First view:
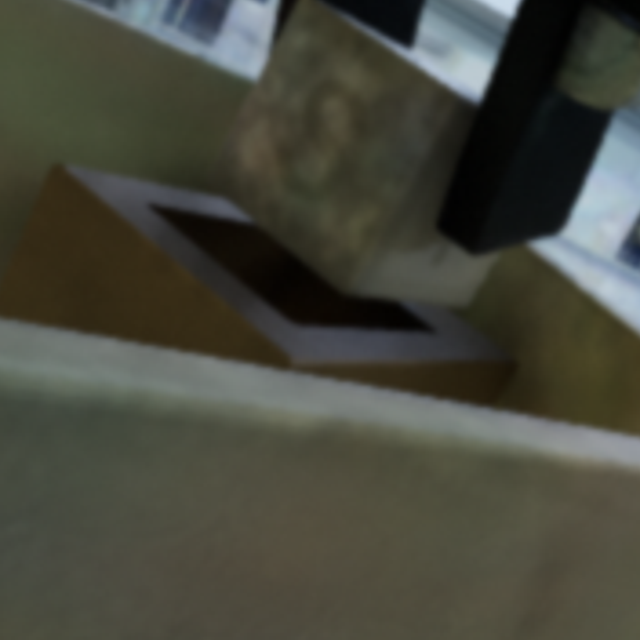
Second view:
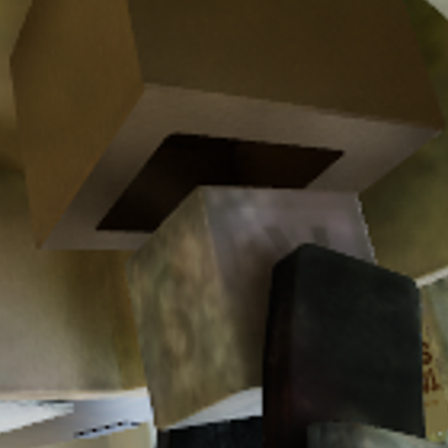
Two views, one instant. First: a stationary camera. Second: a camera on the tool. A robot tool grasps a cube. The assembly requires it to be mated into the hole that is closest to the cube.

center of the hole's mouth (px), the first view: (302, 272)
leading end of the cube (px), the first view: (343, 251)
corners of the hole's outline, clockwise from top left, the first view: (143, 202), (308, 233), (439, 333), (293, 325)
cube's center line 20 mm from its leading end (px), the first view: (407, 135)
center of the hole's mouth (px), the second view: (216, 192)
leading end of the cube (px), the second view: (236, 226)
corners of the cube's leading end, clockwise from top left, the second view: (196, 182), (358, 189), (265, 258), (121, 261)
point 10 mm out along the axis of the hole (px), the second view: (229, 247)
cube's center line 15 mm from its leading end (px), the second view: (256, 310)
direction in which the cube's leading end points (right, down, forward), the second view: [-0.22, -0.94, 0.27]
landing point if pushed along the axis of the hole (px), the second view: (229, 198)
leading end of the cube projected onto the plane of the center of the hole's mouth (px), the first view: (327, 281)
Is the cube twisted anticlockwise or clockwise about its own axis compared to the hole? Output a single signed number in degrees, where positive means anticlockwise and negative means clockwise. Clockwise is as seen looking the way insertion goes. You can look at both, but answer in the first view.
1
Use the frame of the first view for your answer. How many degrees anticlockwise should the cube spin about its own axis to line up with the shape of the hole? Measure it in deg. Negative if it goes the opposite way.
-1
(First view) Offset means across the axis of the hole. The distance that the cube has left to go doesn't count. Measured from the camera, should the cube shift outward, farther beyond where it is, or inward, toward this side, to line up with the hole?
Inward
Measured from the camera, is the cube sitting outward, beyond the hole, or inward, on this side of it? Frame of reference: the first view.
Outward
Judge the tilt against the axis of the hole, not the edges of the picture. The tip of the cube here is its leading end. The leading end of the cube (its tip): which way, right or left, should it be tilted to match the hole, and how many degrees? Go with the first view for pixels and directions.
Right, 2°
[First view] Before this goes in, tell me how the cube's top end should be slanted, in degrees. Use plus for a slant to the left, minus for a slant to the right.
+2°
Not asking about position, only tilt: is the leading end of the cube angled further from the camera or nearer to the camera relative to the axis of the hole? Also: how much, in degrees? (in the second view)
2° nearer
